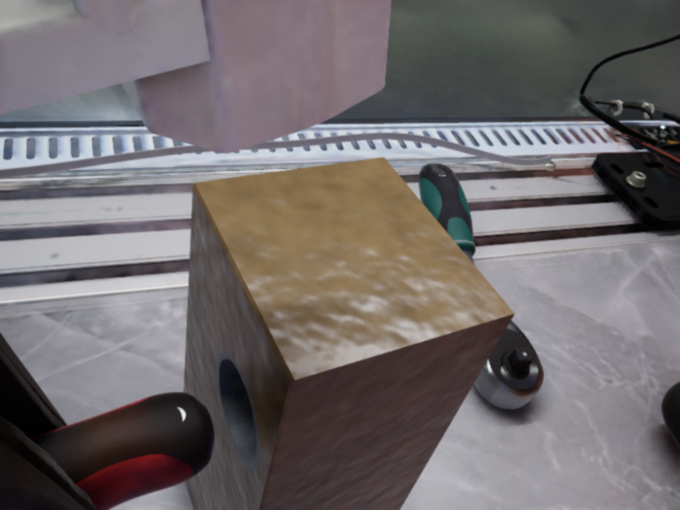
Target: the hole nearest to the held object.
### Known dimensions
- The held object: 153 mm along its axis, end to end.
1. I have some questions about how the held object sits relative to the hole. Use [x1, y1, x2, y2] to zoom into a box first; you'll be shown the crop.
[20, 250, 280, 510]
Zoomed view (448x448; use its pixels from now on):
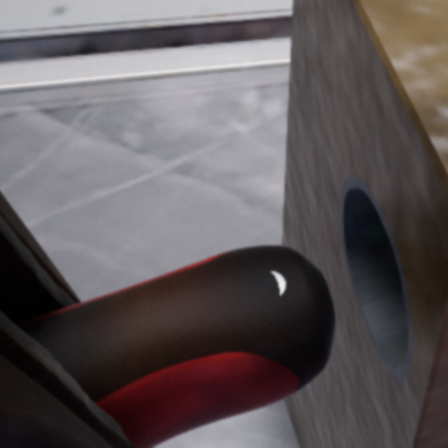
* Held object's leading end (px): (327, 297)
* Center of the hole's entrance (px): (374, 276)
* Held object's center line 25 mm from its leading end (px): (131, 370)
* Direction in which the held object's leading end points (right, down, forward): [0.89, -0.26, 0.38]
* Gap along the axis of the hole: 4.0 mm
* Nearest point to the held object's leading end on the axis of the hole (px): (343, 286)
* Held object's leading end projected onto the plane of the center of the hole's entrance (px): (357, 288)
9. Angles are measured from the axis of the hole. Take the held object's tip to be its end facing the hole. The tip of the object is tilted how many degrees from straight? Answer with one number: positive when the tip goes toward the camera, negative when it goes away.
+5°
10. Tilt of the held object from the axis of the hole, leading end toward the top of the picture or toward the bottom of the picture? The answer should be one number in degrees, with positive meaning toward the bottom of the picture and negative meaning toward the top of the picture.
-3
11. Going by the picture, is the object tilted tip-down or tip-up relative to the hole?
tip-up
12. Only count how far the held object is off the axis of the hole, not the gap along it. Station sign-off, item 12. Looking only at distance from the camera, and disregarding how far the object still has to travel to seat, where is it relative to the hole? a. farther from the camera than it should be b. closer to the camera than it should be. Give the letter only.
a
